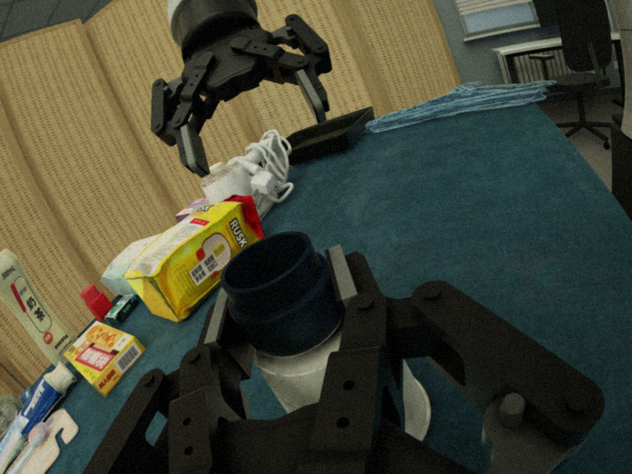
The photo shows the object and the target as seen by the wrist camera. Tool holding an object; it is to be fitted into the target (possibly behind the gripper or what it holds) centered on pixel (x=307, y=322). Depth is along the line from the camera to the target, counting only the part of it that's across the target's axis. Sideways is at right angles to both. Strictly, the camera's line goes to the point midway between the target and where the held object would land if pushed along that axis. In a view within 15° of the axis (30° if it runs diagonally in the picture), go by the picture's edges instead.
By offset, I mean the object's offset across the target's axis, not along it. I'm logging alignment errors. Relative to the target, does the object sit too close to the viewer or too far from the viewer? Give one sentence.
It sits too far from the viewer.

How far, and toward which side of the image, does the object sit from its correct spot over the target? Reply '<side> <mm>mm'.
left 3mm
